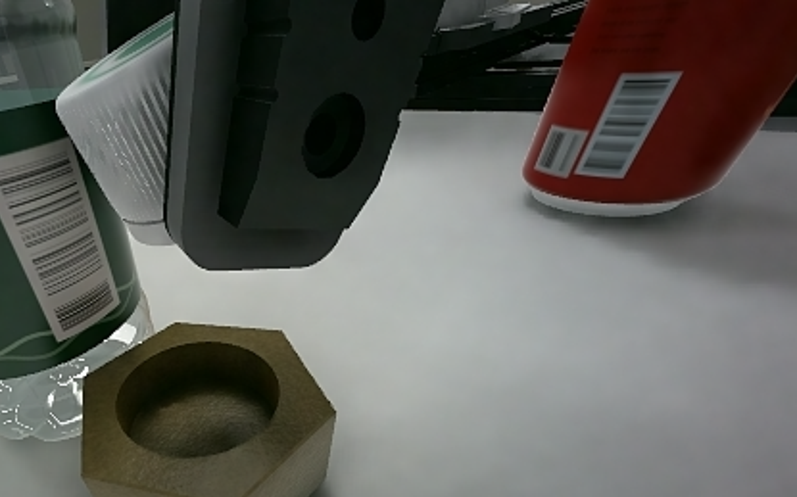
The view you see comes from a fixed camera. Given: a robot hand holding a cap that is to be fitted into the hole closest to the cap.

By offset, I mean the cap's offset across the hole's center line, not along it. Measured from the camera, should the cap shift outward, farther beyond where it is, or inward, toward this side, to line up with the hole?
Inward

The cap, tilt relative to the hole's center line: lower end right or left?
right

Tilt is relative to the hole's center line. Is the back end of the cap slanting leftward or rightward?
It slants leftward.

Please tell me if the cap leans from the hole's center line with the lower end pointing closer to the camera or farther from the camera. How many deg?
farther, 5 deg

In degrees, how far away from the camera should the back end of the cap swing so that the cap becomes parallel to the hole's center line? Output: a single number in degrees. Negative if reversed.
5
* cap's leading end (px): (213, 186)
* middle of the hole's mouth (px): (196, 391)
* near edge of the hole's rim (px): (201, 457)
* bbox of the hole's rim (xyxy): [115, 342, 279, 457]
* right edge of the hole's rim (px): (277, 380)
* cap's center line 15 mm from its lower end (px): (169, 78)
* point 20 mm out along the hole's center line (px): (181, 310)

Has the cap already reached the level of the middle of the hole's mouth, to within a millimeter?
no
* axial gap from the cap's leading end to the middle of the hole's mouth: 37.6 mm
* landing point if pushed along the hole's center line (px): (230, 366)
